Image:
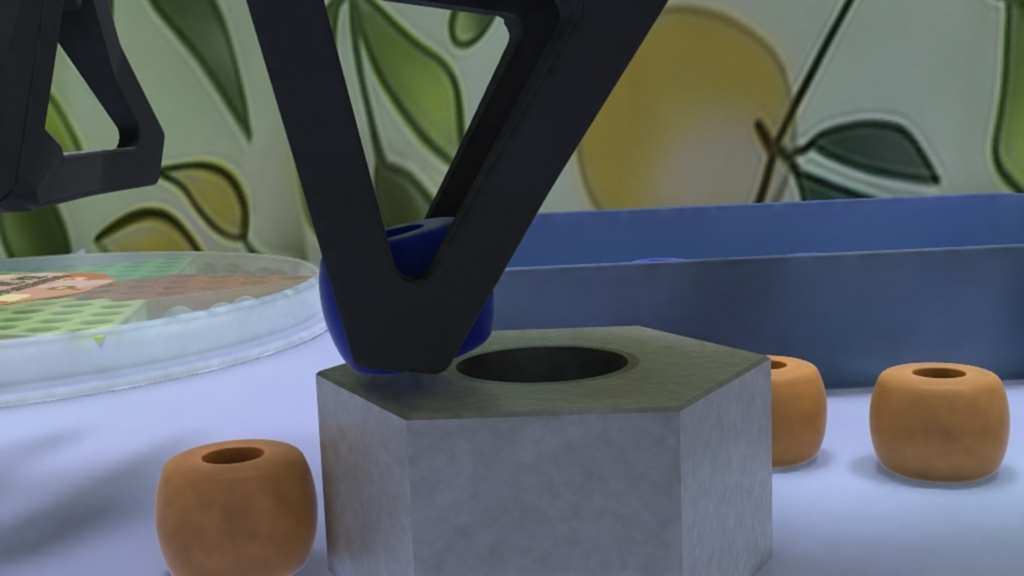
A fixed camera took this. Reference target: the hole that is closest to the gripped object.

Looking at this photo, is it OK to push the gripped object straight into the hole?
Not yet. Tilt the gripped object's top 11° right and 2° farther from the camera, pivoting on its lower end. Shift the gripped object 20.2 mm right and 5.2 mm farther from the camera. Then slide it straight in.
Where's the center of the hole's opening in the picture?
(541, 363)
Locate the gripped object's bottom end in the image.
(422, 354)
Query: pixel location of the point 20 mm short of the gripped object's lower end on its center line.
(393, 239)
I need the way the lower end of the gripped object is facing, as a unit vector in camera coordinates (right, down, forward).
[0.23, 0.96, 0.18]
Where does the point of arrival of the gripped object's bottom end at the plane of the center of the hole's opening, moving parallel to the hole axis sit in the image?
(423, 375)
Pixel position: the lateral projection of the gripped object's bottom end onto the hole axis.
(541, 343)
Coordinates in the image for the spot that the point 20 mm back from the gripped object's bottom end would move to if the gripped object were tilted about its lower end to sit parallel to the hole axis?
(416, 236)
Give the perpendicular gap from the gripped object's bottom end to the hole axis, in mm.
20.9 mm
